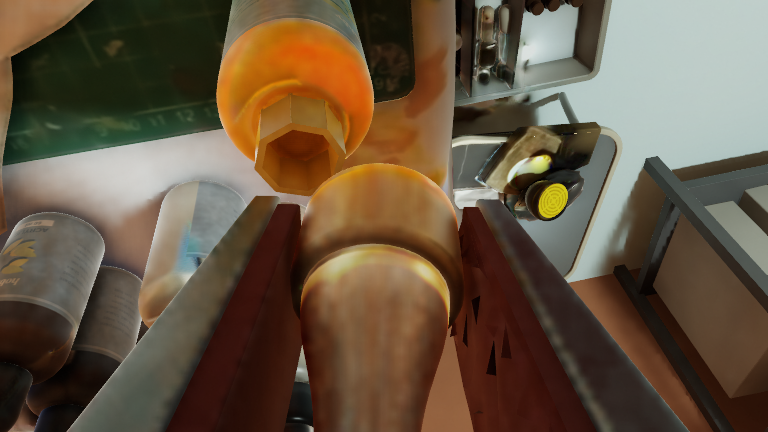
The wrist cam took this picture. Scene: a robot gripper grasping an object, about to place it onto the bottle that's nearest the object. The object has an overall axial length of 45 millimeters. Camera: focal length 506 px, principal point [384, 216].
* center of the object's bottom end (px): [380, 228]
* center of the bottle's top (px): [300, 161]
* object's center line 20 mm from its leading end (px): [374, 331]
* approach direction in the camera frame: [-0.15, -0.67, 0.72]
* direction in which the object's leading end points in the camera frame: [0.03, -0.58, 0.82]
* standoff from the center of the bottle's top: 27.4 mm
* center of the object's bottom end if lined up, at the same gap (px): [305, 266]
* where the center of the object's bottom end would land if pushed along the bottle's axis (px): [359, 128]
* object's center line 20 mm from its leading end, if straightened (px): [404, 343]
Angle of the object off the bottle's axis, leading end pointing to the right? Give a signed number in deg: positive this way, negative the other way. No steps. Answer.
10
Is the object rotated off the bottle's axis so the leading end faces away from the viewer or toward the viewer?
away
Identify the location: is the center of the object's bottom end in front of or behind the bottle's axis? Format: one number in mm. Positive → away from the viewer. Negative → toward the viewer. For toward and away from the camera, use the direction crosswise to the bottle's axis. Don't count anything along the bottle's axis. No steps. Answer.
-6.2
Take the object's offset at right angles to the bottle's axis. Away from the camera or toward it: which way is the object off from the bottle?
toward
